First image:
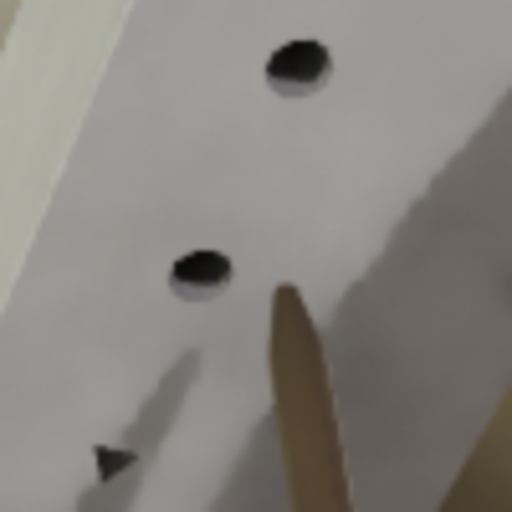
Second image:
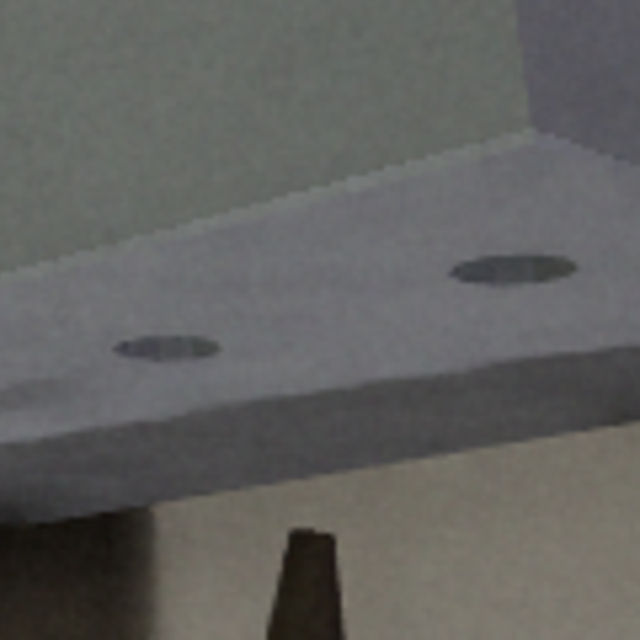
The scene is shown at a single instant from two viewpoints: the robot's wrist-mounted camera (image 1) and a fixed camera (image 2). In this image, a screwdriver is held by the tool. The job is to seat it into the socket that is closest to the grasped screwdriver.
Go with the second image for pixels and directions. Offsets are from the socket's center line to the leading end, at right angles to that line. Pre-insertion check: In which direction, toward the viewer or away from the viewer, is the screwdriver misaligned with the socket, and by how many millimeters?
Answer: Toward the viewer, 1 mm
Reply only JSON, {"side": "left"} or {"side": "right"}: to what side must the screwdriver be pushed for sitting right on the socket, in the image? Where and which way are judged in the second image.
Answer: {"side": "left"}
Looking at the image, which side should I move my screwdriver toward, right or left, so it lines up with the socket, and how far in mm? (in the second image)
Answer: Left, 7 mm
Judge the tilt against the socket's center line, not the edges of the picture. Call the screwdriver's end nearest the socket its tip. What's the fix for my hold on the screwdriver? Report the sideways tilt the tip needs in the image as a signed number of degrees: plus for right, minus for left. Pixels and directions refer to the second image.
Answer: -9°
